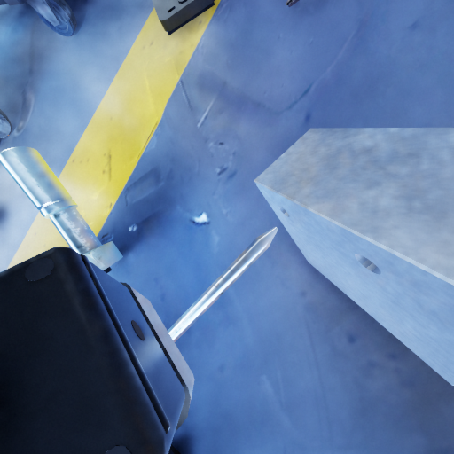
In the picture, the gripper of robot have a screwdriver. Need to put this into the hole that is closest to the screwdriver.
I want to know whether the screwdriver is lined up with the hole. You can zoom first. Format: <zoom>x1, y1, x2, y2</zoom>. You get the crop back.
<zoom>190, 160, 320, 290</zoom>
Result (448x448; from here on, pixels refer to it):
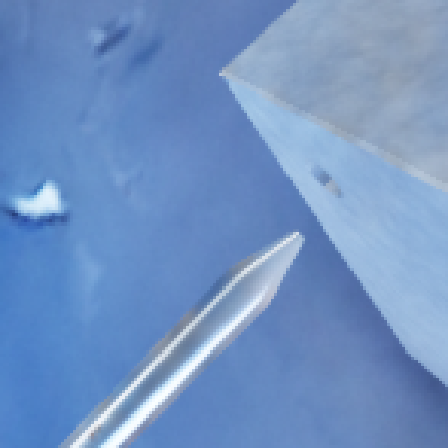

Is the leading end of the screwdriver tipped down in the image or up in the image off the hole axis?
Up

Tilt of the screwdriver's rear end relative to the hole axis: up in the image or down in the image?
Down

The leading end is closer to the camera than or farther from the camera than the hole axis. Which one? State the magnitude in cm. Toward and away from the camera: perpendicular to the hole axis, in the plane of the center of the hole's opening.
0.74 cm closer

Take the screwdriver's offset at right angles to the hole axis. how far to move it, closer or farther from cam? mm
farther, 7.4 mm

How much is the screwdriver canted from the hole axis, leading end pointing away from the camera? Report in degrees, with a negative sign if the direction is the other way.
-6
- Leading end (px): [300, 233]
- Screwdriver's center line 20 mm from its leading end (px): [176, 359]
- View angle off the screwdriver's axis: 88 deg
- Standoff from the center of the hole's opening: 0.77 cm
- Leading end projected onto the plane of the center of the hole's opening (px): [353, 186]
